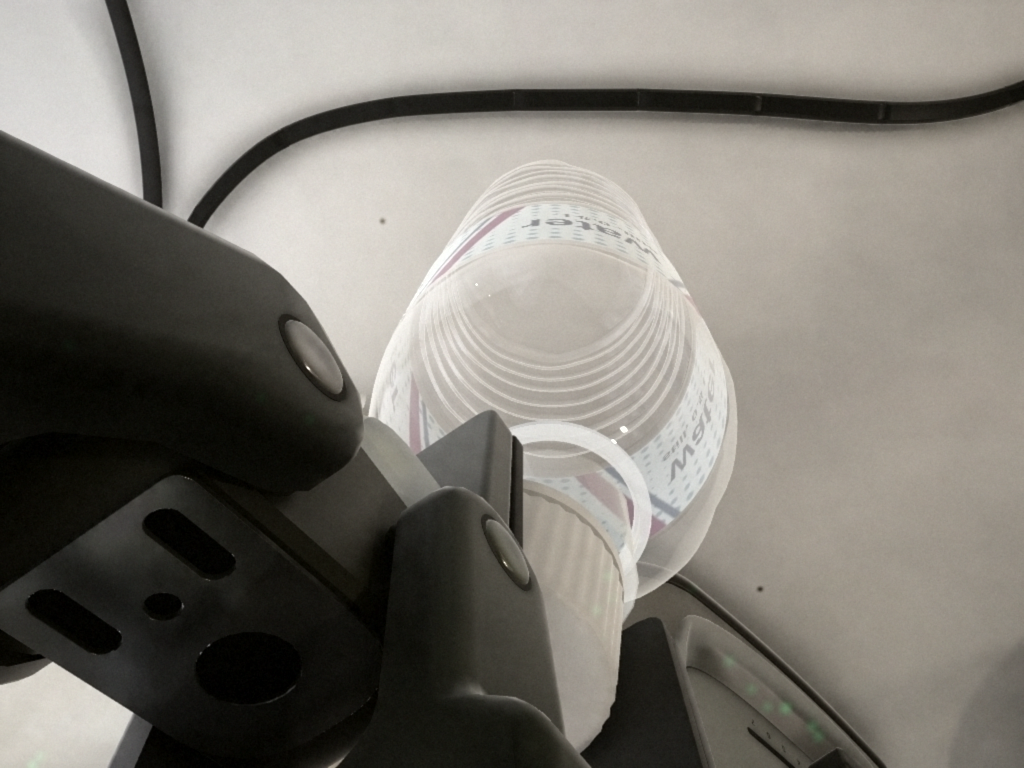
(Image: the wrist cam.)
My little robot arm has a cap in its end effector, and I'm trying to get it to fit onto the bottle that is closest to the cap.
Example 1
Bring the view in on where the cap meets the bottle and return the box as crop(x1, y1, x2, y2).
crop(280, 288, 760, 768)
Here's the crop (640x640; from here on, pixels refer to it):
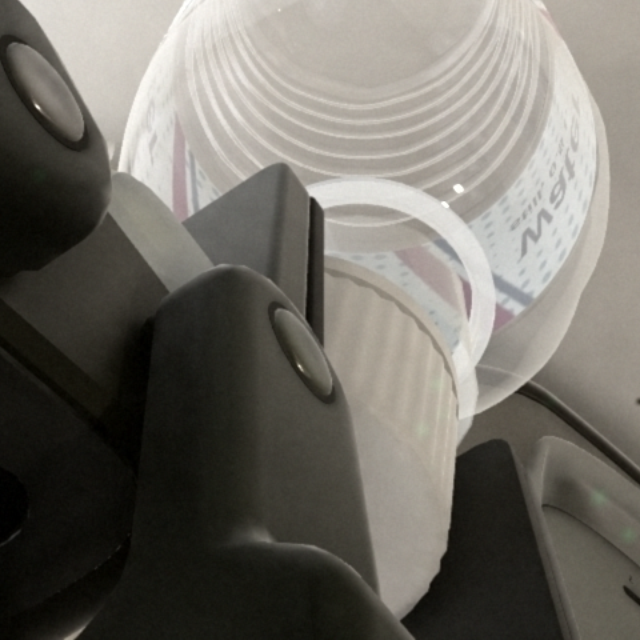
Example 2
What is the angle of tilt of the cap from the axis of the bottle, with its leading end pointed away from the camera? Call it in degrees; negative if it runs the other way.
-1
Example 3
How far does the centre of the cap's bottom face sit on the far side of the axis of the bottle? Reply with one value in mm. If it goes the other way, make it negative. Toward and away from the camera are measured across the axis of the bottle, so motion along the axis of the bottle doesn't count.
-2.2
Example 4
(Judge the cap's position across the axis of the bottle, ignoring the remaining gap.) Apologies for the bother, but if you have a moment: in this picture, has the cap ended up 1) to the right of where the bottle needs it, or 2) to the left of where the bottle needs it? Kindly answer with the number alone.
2
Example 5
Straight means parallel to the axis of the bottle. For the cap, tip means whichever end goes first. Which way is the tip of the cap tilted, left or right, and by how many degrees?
Right, 6 degrees
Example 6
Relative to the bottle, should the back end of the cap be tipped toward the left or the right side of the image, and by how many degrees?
Toward the right side, 6 degrees
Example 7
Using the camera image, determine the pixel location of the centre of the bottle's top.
[356, 391]
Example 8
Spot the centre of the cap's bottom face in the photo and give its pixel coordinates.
[303, 390]
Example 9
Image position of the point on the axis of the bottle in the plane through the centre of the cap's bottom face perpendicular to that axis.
[356, 415]
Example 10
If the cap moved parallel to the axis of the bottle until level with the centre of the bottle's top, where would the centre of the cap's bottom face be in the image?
[306, 367]
